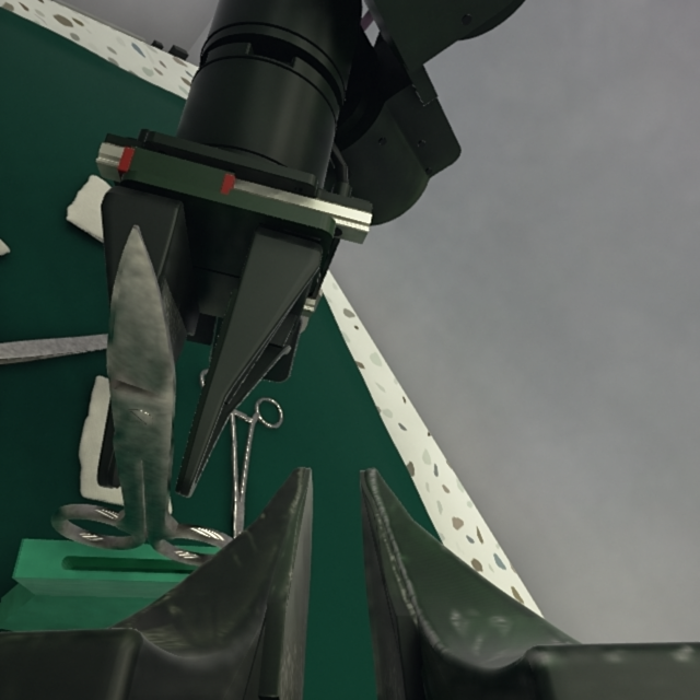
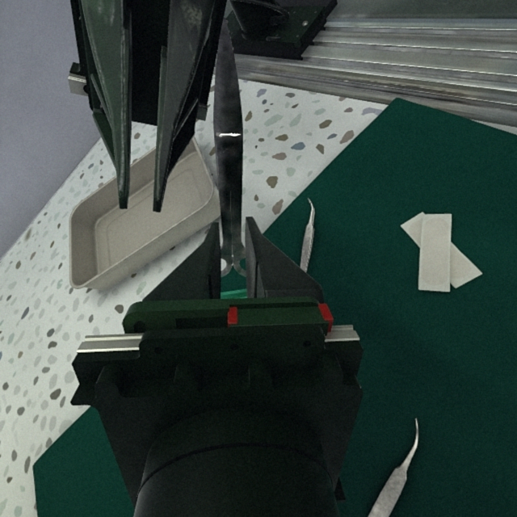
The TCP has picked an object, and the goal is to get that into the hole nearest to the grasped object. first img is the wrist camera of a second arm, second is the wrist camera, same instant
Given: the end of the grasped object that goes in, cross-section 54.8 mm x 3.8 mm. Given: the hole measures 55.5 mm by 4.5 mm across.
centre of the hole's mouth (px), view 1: (149, 565)
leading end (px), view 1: (148, 551)
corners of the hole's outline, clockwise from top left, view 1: (63, 555), (231, 561), (230, 575), (60, 569)
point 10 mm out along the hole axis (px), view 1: (148, 560)
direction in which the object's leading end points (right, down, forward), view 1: [-0.26, 0.57, 0.78]
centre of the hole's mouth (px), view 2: (234, 295)
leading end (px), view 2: (233, 277)
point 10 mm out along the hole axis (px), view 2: (234, 286)
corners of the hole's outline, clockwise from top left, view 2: (195, 299), (270, 288), (272, 292), (196, 304)
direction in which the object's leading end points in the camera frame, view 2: [-0.04, 0.66, 0.75]
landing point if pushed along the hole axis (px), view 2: (234, 296)
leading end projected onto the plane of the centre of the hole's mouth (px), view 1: (149, 563)
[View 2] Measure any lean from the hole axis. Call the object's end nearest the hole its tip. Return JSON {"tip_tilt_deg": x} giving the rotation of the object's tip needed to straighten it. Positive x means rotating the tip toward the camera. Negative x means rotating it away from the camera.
{"tip_tilt_deg": 5.7}
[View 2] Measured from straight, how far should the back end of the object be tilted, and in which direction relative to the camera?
5.7°, away from the camera
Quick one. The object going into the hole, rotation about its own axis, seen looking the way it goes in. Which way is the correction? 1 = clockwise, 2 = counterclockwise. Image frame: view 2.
2
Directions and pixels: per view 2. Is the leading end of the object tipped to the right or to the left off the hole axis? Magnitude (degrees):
0.5° left
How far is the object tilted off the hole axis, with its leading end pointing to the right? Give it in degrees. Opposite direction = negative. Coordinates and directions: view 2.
-0.5
